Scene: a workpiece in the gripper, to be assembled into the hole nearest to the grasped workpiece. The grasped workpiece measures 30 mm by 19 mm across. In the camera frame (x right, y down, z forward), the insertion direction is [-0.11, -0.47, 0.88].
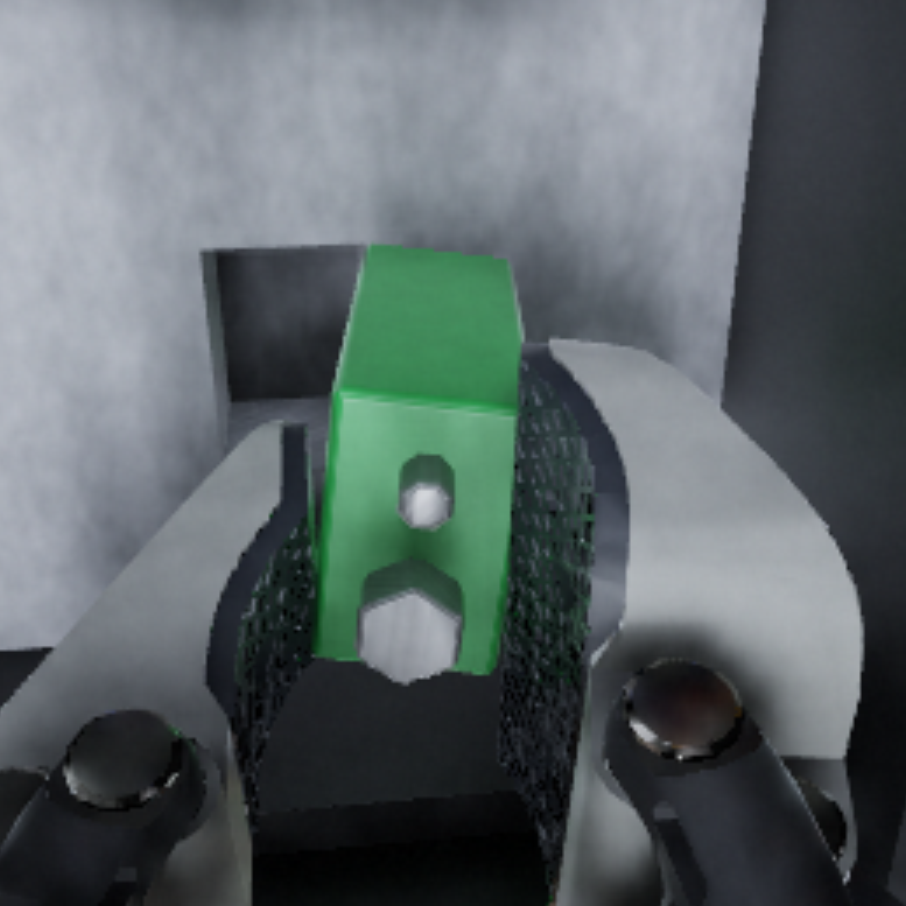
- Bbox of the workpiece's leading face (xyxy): [345, 239, 513, 467]

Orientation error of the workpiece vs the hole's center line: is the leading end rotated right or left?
Right

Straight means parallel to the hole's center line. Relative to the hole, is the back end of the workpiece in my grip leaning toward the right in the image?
No

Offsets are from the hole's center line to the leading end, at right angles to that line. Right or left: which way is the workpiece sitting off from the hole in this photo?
right

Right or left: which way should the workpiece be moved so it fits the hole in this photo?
left
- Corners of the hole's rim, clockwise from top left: (198, 249), (366, 242), (374, 465), (221, 474)
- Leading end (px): (426, 358)
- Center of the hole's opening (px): (291, 363)

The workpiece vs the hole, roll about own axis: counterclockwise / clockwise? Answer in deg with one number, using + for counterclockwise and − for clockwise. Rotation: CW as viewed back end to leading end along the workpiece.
-7

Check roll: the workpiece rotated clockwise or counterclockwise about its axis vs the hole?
Clockwise

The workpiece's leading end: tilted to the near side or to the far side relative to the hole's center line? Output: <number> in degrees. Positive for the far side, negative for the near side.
3

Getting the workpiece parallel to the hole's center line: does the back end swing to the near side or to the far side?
Far side

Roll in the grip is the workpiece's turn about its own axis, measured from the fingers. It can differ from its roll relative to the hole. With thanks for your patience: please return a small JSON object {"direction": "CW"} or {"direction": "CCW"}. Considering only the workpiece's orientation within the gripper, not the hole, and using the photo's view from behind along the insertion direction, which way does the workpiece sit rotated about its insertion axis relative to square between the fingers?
{"direction": "CW"}
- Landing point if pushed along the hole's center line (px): (424, 350)
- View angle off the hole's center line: 23°
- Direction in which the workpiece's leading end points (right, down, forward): [0.00, -0.44, 0.90]
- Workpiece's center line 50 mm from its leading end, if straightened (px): (480, 557)
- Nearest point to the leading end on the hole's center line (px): (291, 371)
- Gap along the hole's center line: 2.8 mm
